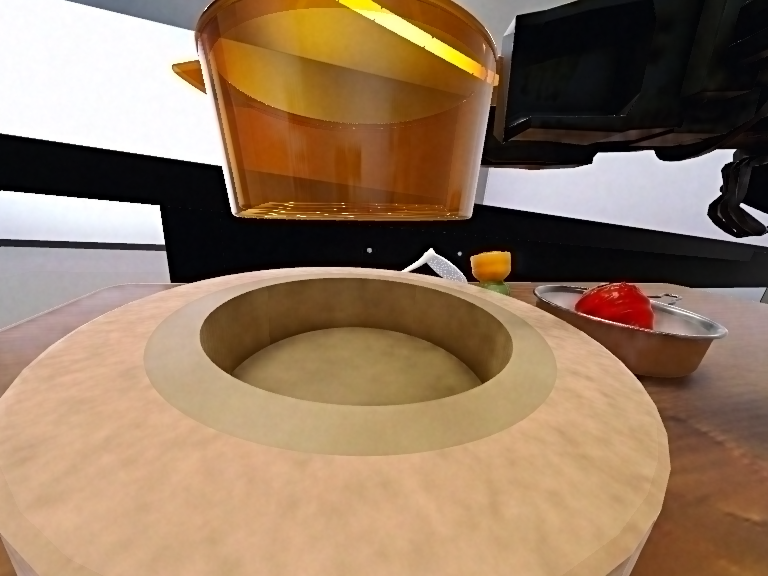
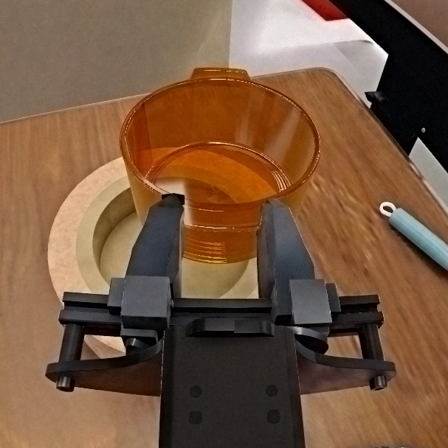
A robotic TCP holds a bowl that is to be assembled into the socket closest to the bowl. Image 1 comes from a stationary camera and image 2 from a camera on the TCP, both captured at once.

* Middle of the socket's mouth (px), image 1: (364,310)
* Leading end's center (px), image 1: (357,216)
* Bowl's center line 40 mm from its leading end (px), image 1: (355,85)
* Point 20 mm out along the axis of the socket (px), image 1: (368,244)
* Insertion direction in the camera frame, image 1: [-0.08, 0.96, 0.27]
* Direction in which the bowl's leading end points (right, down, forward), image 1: [-0.01, 0.96, 0.28]
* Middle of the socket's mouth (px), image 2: (171,237)
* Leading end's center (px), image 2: (217,196)
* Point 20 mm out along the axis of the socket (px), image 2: (170,215)
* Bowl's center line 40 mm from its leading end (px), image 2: (220,132)
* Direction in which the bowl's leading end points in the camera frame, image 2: [-0.05, 0.73, 0.68]
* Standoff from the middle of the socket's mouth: 27 mm
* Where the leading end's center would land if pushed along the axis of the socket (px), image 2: (214,228)
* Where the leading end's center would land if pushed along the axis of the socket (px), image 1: (353,289)
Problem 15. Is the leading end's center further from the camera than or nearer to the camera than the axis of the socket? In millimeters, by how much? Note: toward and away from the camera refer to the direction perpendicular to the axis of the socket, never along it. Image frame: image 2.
Further, 6 mm
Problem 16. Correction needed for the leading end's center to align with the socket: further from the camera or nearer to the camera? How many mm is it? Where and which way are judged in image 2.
Nearer, 6 mm
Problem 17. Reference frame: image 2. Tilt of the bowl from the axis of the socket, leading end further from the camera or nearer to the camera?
Nearer
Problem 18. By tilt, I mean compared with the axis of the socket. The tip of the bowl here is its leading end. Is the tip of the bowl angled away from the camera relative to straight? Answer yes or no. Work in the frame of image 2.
no
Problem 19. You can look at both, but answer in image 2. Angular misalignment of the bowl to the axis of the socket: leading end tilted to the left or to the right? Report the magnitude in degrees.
Right, 0.6 deg
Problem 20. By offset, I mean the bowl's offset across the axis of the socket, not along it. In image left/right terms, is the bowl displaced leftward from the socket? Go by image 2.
No
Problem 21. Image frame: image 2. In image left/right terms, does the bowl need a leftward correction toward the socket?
Yes
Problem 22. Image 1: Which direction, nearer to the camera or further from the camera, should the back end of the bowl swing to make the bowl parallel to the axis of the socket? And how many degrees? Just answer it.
Further, 0.3 deg
